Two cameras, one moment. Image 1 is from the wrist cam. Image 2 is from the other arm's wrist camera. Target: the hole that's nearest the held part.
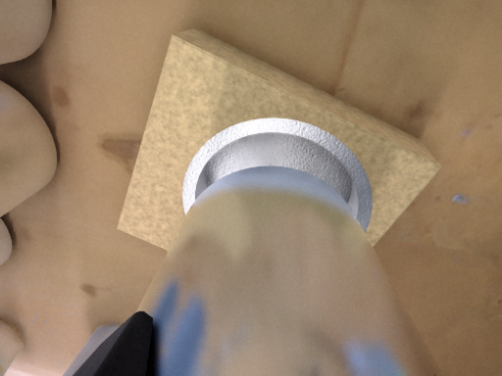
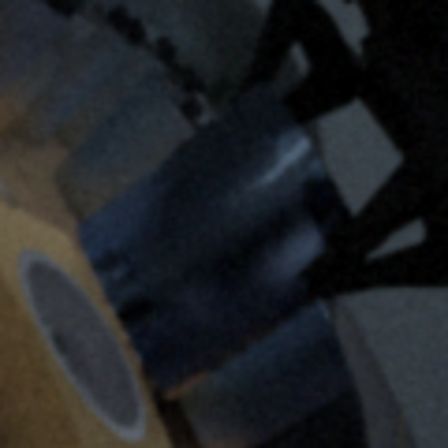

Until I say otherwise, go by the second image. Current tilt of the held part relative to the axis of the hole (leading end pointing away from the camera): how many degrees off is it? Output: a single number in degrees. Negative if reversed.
-8

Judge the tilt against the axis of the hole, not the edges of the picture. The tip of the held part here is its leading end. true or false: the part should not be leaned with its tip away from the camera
false

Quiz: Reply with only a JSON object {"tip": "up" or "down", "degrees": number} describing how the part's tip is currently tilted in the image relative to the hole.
{"tip": "up", "degrees": 4}

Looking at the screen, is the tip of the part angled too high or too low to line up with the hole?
Too high

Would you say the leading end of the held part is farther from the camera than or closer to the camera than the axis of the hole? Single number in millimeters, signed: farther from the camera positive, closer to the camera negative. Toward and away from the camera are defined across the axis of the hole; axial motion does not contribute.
-6.0

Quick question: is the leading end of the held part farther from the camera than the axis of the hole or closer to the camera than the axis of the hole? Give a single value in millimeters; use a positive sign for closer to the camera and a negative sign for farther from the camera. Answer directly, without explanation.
+6.0

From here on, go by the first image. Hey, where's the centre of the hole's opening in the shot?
x=273, y=209

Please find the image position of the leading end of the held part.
x=269, y=251

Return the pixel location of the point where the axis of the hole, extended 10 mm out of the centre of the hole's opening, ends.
x=272, y=220

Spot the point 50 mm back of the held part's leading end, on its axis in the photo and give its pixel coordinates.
x=270, y=335

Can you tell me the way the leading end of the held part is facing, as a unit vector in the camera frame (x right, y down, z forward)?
[0.05, -0.37, 0.93]

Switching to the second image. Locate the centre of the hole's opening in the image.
x=85, y=341

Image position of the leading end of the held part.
x=126, y=311

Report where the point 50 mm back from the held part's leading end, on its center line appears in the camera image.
x=214, y=248

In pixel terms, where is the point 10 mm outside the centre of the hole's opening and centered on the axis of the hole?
x=101, y=329

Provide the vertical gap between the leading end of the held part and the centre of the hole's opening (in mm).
26.3 mm

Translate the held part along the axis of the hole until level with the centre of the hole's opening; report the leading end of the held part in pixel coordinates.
x=83, y=345

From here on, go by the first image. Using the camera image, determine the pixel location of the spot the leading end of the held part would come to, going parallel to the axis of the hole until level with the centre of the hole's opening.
x=273, y=219
